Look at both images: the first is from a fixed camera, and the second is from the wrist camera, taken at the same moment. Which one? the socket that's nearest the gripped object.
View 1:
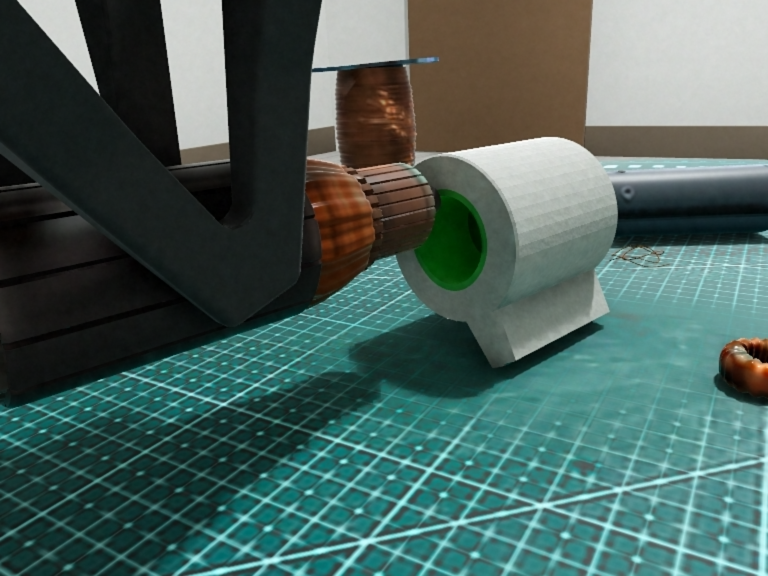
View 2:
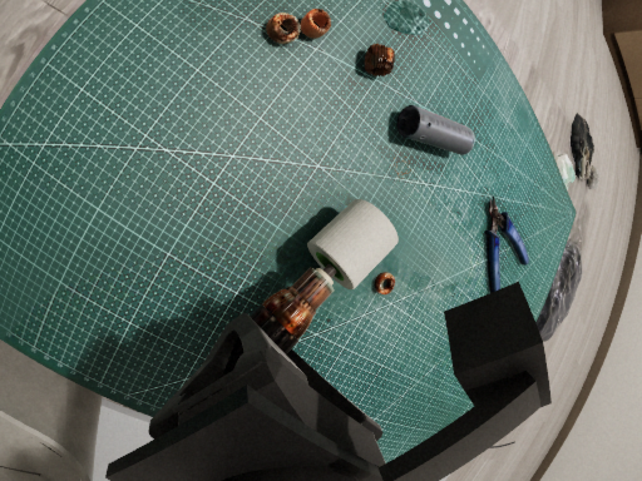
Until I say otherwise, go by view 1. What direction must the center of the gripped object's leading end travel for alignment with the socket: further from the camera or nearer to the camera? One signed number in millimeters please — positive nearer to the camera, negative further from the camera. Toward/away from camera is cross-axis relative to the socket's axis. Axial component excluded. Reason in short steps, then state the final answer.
View 1: leading end at (431, 199), socket at (447, 241)
View 2: leading end at (332, 267), socket at (329, 266)
Let g be the gap along the axis, d the offset away from view 1's camera, and s the offset downward in view 1
s ≈ -10.0 mm
In view 1 it looks 1.0 mm out along the axis: 0.7 g + 0.71 d + 0.04 s = 1.0
In view 2 it looks -0.7 mm out along the axis: 0.98 g - 0.04 d + 0.22 s = -0.7
Solving: g = 1.5 mm, d = 0.4 mm
Answer: 0.4
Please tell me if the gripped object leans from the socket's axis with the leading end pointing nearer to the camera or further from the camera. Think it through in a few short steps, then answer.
Leading end at (431, 199)
50 mm back along its center line: (240, 245)
If it were straight, that would be at (236, 244)
The difference has a component of 3.9 px nearer to the camera
At about 2.6 px/mm, that's 3.9 / 2.6 = 1.5 mm
Its back end leans asin(1.5 / 50) = 2° that way, so its leading end points further from the camera
Answer: further
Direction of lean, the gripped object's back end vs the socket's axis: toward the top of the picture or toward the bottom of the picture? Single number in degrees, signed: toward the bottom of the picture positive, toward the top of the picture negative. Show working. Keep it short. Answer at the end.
Leading end at (431, 199)
50 mm back along its center line: (240, 245)
If it were straight, that would be at (236, 244)
The difference has a component of 2.7 px toward the bottom of the picture
At about 5.67 px/mm, that's 2.7 / 5.67 = 0.5 mm
Its back end leans asin(0.5 / 50) = 1° that way, so its leading end points toward the top of the picture
Answer: 1
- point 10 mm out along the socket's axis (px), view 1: (416, 250)
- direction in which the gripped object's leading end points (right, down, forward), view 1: [0.72, -0.25, 0.64]
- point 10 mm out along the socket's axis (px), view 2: (318, 278)
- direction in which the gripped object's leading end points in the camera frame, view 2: [0.69, -0.68, 0.24]
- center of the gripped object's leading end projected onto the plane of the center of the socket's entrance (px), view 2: (334, 266)
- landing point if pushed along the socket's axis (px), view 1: (435, 198)
